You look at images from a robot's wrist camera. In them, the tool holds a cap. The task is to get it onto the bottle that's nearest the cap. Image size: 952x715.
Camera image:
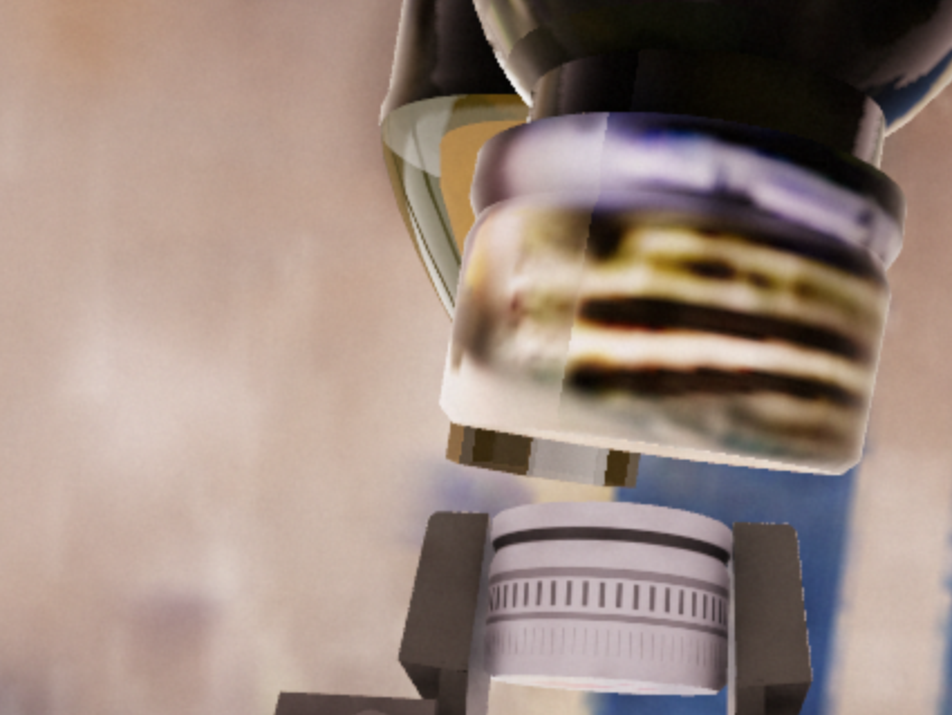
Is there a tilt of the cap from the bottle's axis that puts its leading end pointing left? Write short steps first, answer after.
Leading end at [611, 529]
10 mm back along its center line: [607, 612]
If it were straight, that would be at [598, 610]
The difference has a component of 7.7 px right
At about 8.28 px/mm, that's 7.7 / 8.28 = 0.9 mm
Its back end leans asin(0.9 / 10) = 5° that way, so its leading end points left
Final answer: yes

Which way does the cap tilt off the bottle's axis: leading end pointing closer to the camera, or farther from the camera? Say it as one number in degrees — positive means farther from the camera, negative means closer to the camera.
18

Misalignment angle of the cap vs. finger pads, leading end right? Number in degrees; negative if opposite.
0

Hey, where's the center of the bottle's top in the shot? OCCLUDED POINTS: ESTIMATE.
[539, 473]

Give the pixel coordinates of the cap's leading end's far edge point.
[606, 552]

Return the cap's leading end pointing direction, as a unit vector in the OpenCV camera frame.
[0.06, -0.95, 0.32]

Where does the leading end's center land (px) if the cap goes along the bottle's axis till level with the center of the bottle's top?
[618, 486]

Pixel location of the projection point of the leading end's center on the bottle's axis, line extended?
[533, 516]
